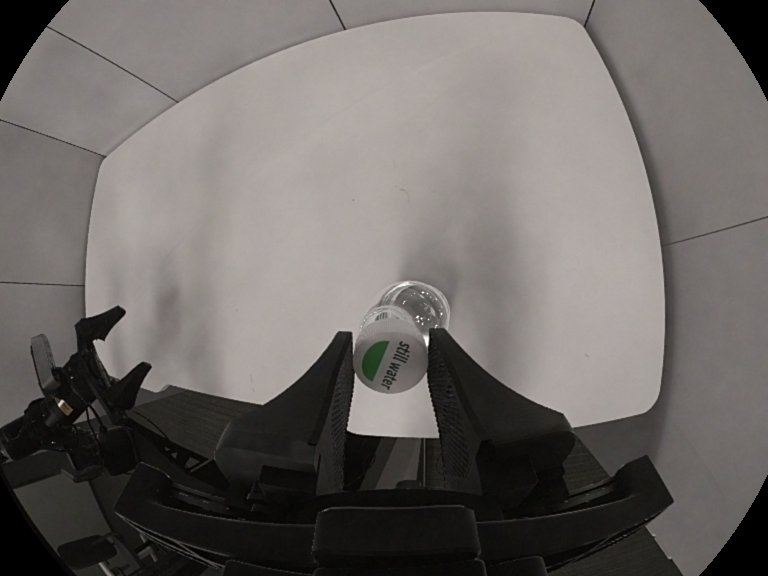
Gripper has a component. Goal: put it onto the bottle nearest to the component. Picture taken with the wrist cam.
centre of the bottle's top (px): (383, 334)
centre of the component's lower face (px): (390, 350)
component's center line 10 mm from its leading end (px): (390, 362)
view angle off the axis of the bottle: 15 degrees
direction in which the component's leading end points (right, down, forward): [0.02, -0.31, 0.95]
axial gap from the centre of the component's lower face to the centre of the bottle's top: 11.1 mm
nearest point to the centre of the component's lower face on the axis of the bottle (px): (377, 338)
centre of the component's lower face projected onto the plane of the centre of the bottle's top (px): (395, 346)

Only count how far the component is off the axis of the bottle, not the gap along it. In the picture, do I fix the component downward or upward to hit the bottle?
Fix it upward in the picture.

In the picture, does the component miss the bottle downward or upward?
It misses downward in the picture.

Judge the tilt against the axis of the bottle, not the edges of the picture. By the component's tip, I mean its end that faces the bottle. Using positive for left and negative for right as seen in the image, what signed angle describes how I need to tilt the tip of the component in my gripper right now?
-11°

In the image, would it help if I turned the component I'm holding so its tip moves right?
Yes

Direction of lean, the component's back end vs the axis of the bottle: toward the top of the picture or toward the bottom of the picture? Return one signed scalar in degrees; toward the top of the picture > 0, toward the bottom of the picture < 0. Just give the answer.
-19

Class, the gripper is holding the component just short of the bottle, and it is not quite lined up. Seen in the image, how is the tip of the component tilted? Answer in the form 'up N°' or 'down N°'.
up 19°
